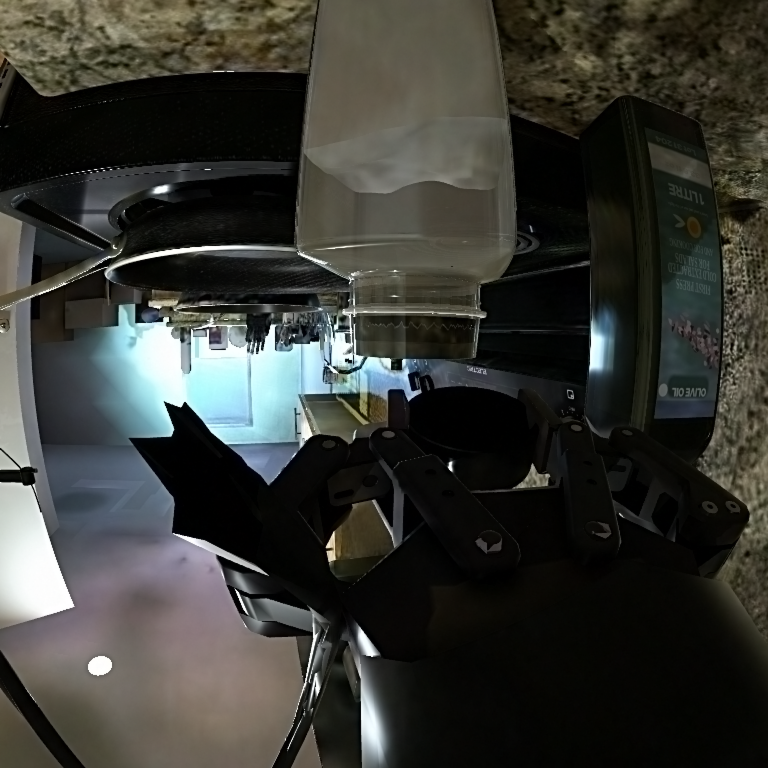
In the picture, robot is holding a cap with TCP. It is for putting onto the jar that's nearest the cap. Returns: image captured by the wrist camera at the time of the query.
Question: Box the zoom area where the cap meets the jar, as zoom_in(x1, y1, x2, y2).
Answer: zoom_in(220, 240, 660, 680)
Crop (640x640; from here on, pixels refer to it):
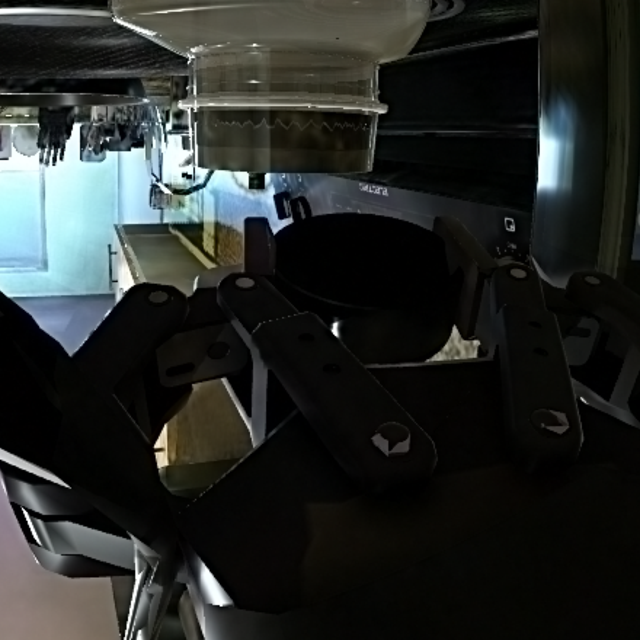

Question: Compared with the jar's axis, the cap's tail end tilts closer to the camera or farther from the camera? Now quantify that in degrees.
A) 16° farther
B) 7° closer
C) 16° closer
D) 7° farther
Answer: A

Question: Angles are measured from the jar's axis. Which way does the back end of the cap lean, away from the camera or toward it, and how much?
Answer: Away from the camera, 16 degrees.

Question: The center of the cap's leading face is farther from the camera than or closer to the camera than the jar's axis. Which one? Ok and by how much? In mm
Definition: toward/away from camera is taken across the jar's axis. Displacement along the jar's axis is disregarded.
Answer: Hard to tell from this view: somewhere between 4 mm closer and 13 mm farther. A closer look or another angle would help.

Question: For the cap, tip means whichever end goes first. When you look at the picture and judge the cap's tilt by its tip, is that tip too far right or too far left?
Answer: The tip is too far right.

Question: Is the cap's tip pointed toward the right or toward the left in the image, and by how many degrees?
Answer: Toward the right, 2°
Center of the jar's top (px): (281, 166)
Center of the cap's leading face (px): (366, 253)
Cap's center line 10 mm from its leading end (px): (362, 285)
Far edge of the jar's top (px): (288, 162)
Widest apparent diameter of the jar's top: 181 px
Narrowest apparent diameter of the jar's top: 11 px
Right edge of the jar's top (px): (373, 169)
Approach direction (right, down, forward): [0.01, -0.99, -0.14]
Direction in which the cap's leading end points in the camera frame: [0.00, -0.91, -0.41]
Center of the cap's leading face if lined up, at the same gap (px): (279, 249)
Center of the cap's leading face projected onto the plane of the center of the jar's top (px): (369, 170)
